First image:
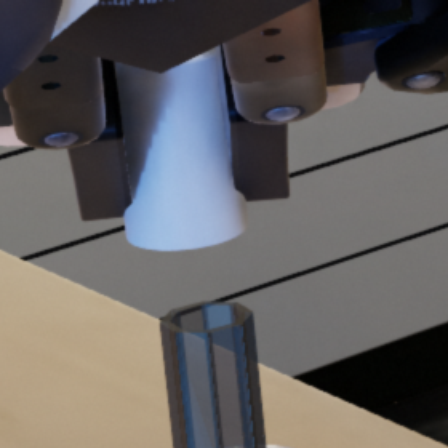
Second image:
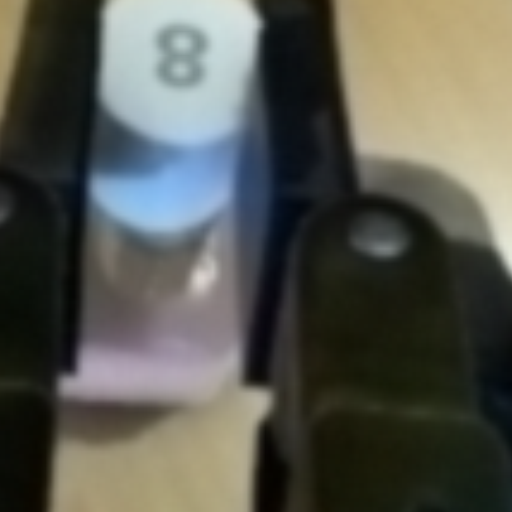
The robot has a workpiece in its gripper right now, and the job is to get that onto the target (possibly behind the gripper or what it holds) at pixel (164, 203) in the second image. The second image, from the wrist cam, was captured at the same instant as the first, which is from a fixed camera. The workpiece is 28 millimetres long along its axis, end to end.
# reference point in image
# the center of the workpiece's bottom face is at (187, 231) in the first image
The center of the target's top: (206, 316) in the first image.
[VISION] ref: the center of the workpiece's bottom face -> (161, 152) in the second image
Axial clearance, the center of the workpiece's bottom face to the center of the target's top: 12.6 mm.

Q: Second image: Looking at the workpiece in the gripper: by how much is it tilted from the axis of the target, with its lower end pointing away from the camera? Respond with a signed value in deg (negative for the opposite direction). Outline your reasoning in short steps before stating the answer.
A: Lower end at (161, 152)
20 mm back along its center line: (174, 86)
If it were straight, that would be at (175, 90)
The difference has a component of 4.1 px further from the camera
At about 9.9 px/mm, that's 4.1 / 9.9 = 0.4 mm
Its top leans asin(0.4 / 20) = 1° that way, so its lower end points nearer to the camera
=> -1
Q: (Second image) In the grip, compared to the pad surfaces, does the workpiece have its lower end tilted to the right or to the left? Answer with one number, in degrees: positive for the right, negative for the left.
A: 0
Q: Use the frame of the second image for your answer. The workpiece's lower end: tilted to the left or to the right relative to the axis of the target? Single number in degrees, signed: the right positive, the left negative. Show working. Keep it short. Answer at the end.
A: Lower end at (161, 152)
20 mm back along its center line: (174, 86)
If it were straight, that would be at (175, 90)
The difference has a component of 1.8 px to the left
At about 10.46 px/mm, that's 1.8 / 10.46 = 0.2 mm
Its top leans asin(0.2 / 20) = 1° that way, so its lower end points to the right
=> 1
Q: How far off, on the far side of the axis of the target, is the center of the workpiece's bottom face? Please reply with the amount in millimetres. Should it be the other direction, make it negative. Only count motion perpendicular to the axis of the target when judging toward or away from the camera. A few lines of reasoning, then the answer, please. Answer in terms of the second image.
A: The second image: lower end at (161, 152), target at (164, 203)
The first image: lower end at (187, 231), target at (206, 316)
Let g be the gap along the axis, d the offset away from the second image's camera, and s the offset to the right in the second image
s ≈ -1.7 mm
In the second image it looks 5.2 mm out along the axis: 0.27 g + 0.96 d + 0.02 s = 5.2
In the first image it looks 12.5 mm out along the axis: 0.94 g + 0.34 d - 0.06 s = 12.5
Solving: g = 12.5 mm, d = 1.9 mm
=> 1.9
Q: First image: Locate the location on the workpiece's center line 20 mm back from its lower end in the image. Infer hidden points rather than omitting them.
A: (172, 97)
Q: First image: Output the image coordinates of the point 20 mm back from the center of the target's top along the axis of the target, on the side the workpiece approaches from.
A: (192, 186)
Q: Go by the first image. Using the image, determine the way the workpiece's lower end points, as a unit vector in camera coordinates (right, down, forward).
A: [0.11, 0.94, 0.32]
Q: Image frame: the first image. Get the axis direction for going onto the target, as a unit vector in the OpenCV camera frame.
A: [0.10, 0.94, 0.34]
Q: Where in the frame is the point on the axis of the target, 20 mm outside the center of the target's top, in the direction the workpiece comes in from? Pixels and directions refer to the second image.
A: (177, 152)
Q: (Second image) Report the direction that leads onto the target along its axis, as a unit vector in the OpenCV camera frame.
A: [-0.11, 0.31, 0.95]
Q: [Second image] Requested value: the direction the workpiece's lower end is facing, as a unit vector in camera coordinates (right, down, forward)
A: [-0.10, 0.33, 0.94]
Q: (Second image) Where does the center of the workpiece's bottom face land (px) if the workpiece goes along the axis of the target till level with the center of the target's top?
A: (153, 184)
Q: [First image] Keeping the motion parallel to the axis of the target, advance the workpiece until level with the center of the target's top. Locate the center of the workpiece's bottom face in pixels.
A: (196, 312)
